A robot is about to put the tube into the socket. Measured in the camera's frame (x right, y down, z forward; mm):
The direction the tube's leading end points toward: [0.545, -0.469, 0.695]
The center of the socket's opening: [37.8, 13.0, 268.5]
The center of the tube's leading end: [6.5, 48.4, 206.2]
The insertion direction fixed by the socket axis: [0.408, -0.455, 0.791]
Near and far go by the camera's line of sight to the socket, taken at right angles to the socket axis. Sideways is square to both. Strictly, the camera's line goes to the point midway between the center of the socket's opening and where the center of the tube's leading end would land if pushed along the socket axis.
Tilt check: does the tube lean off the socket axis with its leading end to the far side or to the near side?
Near side

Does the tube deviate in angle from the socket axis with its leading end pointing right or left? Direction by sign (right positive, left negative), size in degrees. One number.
7

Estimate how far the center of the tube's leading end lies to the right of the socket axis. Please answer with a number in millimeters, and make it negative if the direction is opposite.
0.5

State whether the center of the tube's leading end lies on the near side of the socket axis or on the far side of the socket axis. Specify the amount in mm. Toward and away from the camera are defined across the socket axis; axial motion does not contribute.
0.6 mm to the near side
